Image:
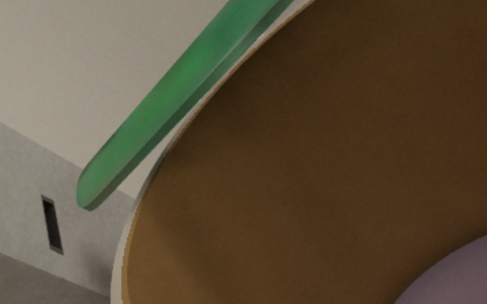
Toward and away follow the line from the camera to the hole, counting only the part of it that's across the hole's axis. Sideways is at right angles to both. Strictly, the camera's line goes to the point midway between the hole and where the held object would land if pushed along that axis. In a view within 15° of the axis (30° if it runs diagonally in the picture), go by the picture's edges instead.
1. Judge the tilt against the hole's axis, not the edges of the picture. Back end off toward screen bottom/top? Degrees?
Toward screen top, 4°
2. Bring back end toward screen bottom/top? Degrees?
Toward screen bottom, 4°
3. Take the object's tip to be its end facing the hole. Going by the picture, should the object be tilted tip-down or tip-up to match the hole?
tip-up
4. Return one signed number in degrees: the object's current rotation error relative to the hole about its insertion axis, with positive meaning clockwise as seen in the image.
7
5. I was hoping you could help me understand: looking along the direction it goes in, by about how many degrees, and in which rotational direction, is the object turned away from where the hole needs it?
7° clockwise
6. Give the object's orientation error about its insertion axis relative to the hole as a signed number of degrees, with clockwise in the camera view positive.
7°
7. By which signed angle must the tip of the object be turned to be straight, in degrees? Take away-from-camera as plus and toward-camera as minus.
-5°
